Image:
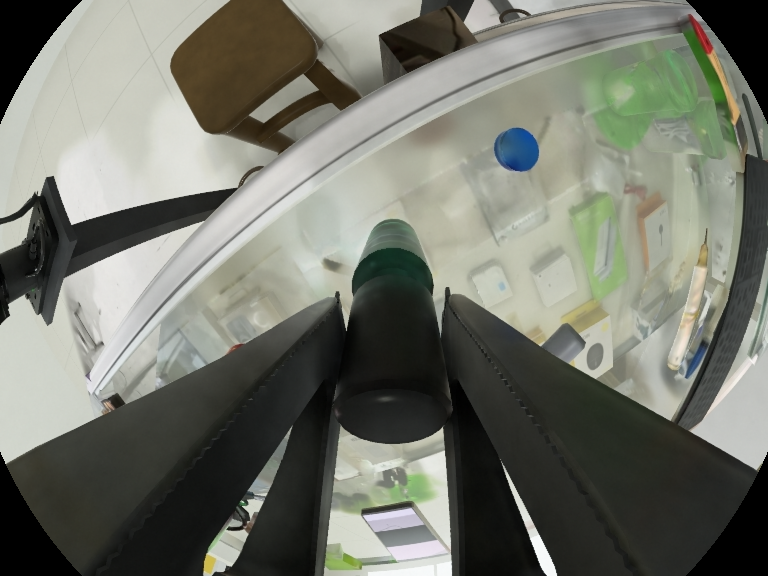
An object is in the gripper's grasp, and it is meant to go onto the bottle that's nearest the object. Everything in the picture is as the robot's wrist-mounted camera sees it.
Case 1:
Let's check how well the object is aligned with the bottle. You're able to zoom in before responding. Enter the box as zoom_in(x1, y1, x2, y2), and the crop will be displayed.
zoom_in(240, 140, 560, 460)
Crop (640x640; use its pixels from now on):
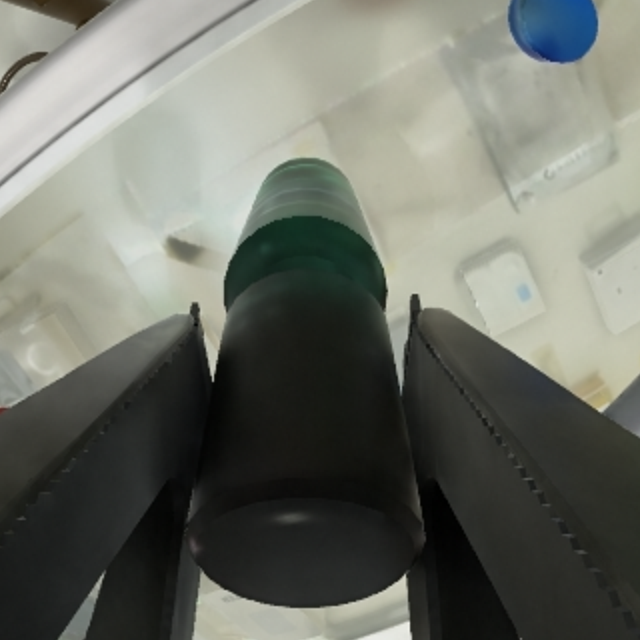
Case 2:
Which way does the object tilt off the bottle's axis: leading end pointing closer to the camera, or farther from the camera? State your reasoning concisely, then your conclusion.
If it were straight, the object would be seen about 26° from end-on
It's seen about 38° from end-on
Its rear end leans 38 - 26 = 12° farther from the camera, so its leading end points closer to the camera
Final answer: closer
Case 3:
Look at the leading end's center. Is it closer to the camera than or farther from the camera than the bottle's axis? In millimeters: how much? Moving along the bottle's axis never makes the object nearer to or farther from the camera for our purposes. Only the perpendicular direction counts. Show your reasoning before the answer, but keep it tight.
Leading end at [306, 340], bottle at [305, 311]
Gap along the axis ≈ 20.5 mm
Pushed straight on, it lands at [306, 283]
Its miss has a component of 28.6 px closer to the camera
Scale that way ≈ 5.8 px/mm
Offset = 28.6 / 5.8 = 4.9 mm
Final answer: closer, 4.9 mm
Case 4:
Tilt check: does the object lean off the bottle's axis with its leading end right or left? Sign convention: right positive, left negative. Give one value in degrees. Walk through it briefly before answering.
Leading end at [306, 340]
30 mm back along its center line: [304, 548]
If it were straight, that would be at [304, 504]
The difference has a component of 1.8 px right
At about 11.95 px/mm, that's 1.8 / 11.95 = 0.2 mm
Its rear end leans asin(0.2 / 30) = 0° that way
Final answer: 0
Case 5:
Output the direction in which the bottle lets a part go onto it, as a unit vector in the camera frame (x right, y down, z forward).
[0.03, -0.37, 0.93]
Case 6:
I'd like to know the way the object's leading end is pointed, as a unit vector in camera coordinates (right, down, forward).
[0.03, -0.55, 0.84]
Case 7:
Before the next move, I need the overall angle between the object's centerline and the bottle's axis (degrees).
11°
